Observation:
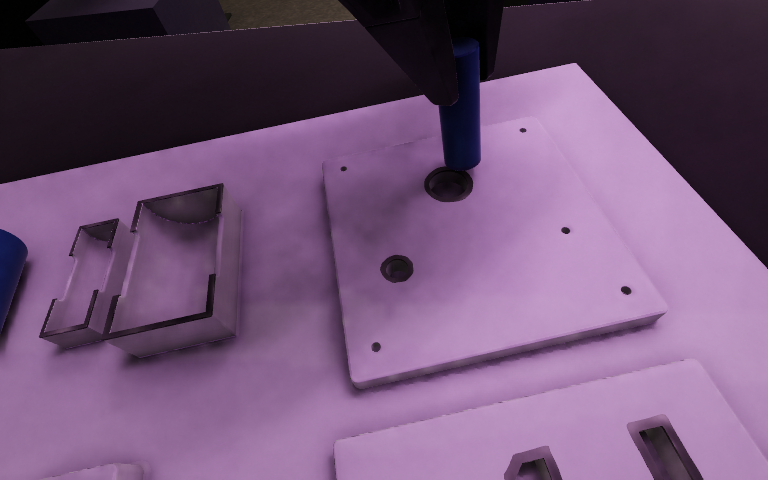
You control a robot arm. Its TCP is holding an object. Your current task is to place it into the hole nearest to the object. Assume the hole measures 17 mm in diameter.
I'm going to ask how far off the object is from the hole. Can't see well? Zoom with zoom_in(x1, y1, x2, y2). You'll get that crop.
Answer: zoom_in(390, 20, 630, 260)
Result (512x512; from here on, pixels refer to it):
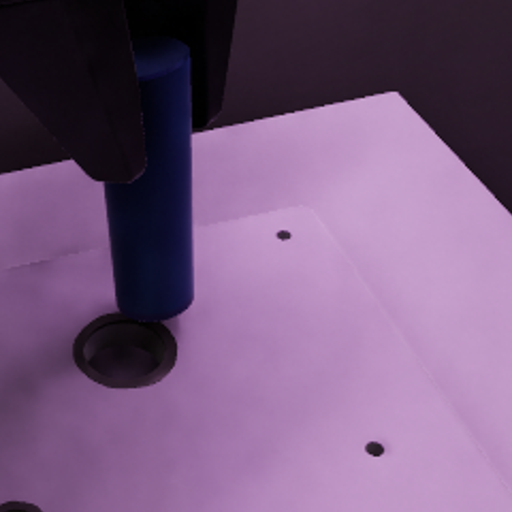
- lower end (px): (154, 299)
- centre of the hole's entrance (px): (124, 349)
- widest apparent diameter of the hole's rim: 82 px
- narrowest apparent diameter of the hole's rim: 58 px
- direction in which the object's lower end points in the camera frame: [0.21, 0.65, 0.73]
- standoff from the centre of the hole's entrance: 6.6 mm
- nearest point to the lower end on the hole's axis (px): (125, 327)
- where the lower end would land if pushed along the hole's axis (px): (152, 321)
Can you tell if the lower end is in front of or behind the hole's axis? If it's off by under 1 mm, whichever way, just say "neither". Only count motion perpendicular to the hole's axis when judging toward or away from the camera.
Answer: behind
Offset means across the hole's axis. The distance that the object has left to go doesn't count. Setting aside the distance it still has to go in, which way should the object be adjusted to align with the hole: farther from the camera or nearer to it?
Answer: Nearer
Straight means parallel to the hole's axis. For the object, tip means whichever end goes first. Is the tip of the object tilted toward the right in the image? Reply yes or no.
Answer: yes
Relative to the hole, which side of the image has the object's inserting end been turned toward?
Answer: Right
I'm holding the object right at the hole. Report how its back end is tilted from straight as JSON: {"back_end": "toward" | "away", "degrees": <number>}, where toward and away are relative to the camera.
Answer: {"back_end": "away", "degrees": 6}
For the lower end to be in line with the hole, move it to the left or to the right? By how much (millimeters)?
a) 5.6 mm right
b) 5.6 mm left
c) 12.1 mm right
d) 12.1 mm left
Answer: b
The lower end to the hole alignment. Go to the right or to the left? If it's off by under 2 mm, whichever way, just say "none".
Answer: left
